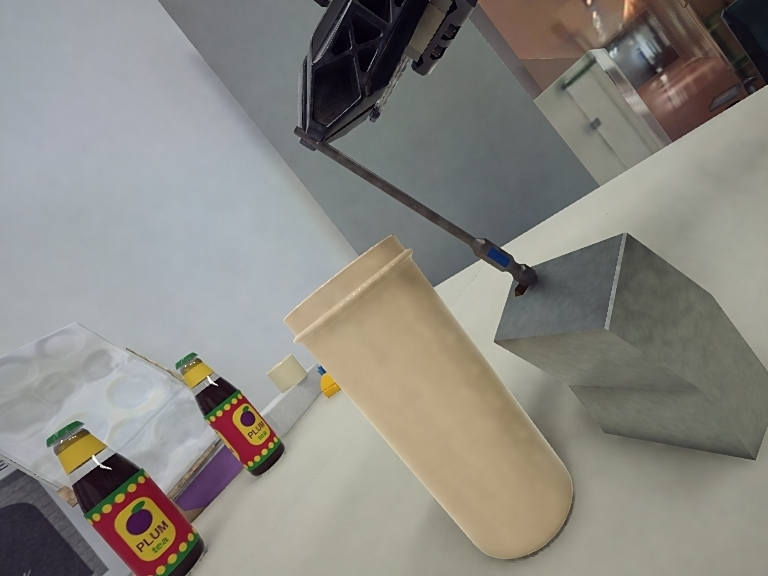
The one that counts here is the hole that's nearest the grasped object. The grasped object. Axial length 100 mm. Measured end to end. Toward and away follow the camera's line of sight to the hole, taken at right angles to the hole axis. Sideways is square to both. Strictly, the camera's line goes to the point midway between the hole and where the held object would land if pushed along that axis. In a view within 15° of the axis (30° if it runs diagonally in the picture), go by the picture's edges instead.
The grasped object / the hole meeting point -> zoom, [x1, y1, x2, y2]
[450, 210, 580, 340]
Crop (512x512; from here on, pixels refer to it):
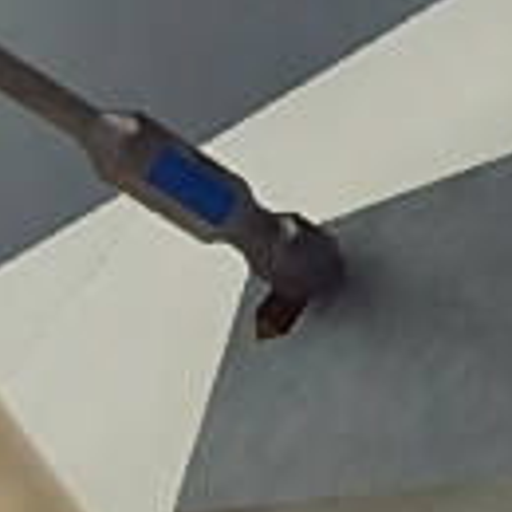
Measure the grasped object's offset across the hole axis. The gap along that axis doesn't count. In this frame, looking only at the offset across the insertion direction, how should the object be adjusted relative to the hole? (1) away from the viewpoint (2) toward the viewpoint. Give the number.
1
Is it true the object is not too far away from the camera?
Yes
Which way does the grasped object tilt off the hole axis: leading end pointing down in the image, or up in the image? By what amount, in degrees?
0°
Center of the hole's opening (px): [281, 307]
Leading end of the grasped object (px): [322, 274]
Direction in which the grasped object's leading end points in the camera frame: [0.85, 0.48, 0.21]
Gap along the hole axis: 0.5 mm
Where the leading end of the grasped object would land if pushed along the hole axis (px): [326, 276]
